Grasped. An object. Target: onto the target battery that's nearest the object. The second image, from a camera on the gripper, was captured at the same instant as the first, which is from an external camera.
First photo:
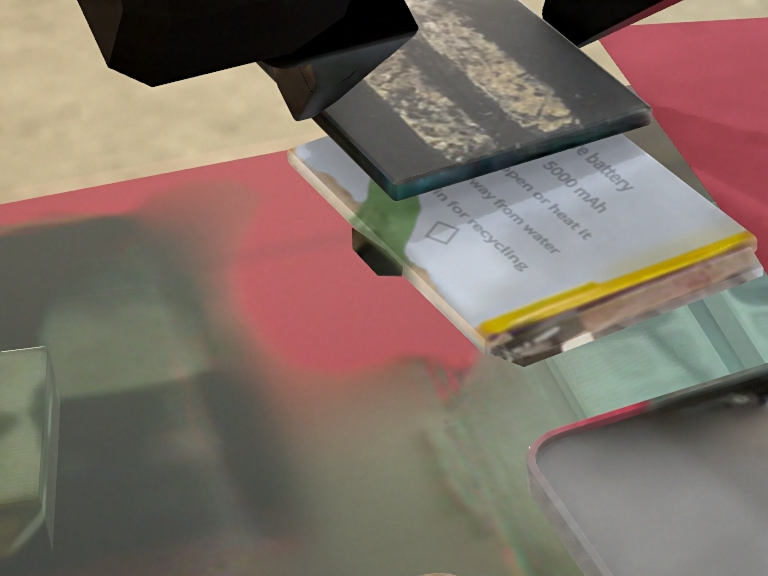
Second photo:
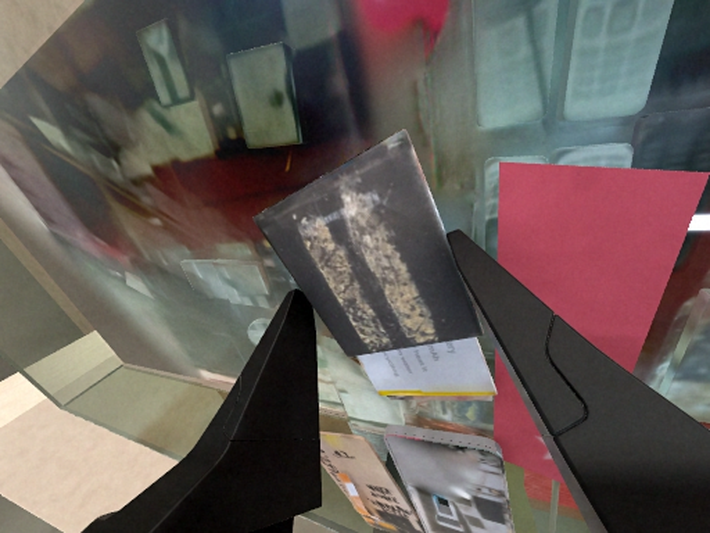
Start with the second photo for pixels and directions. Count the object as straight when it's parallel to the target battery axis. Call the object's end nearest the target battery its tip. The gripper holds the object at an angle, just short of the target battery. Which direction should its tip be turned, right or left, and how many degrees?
Right, 5 degrees
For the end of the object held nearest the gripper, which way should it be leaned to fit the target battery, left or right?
left
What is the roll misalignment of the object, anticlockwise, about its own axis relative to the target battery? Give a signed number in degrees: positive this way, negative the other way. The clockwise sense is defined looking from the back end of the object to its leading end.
0
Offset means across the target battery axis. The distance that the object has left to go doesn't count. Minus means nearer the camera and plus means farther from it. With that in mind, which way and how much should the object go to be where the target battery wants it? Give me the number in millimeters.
+31.1 mm
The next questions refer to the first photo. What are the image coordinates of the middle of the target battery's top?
(511, 188)
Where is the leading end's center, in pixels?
(433, 79)
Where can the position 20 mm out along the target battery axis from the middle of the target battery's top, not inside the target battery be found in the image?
(506, 101)
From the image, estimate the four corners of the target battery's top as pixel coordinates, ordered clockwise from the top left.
(281, 146), (533, 61), (761, 234), (484, 341)
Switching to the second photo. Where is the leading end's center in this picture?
(369, 271)
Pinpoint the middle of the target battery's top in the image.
(400, 335)
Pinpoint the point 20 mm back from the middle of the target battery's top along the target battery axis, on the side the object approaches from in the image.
(392, 371)
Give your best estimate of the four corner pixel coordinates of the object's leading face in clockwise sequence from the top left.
(257, 214), (405, 125), (482, 328), (349, 351)
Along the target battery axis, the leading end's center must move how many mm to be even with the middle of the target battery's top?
6.5 mm
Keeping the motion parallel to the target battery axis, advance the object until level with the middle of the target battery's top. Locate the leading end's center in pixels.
(374, 263)
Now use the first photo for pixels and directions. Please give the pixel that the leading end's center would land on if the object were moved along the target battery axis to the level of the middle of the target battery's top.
(435, 105)
